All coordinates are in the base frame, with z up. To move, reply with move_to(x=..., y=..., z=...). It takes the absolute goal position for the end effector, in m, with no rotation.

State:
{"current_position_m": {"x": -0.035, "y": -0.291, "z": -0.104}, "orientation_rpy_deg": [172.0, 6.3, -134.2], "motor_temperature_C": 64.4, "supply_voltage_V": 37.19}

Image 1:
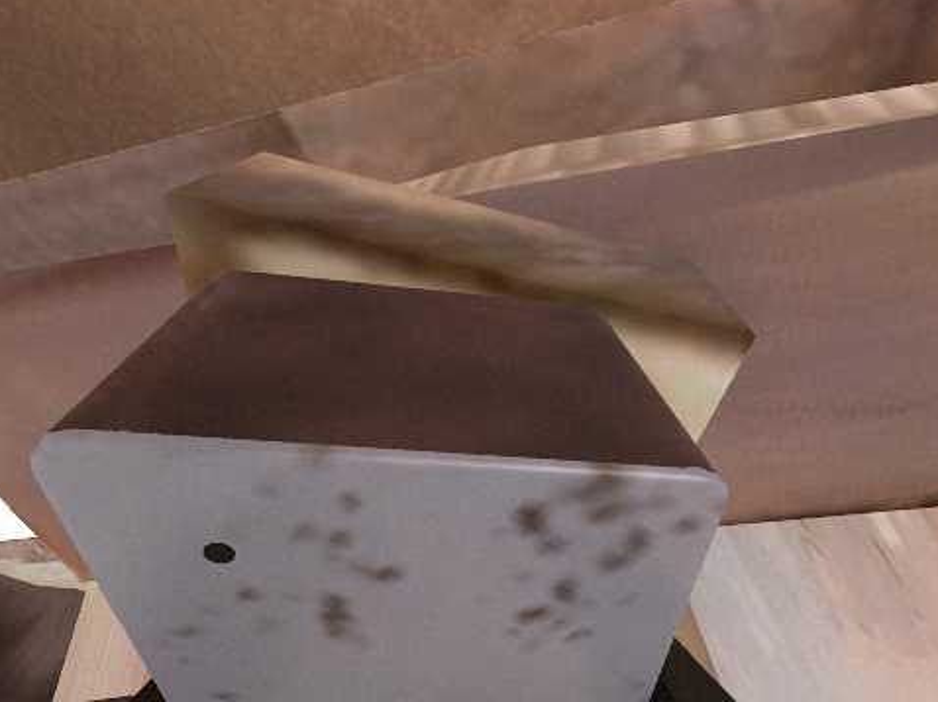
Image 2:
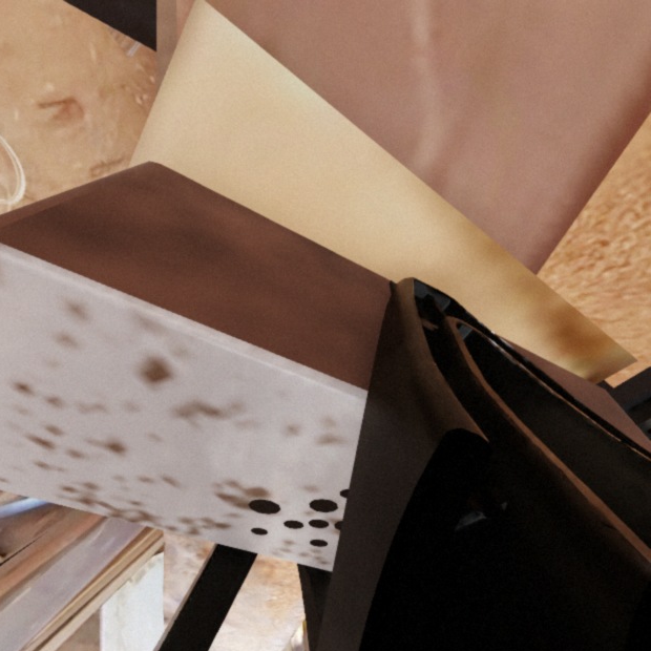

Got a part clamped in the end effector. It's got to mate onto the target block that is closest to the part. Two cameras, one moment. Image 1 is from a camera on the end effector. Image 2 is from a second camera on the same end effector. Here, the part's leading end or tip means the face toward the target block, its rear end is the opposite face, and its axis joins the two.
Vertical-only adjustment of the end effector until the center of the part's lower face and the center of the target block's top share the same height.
move_to(x=-0.035, y=-0.291, z=-0.114)
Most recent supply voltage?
37.19 V
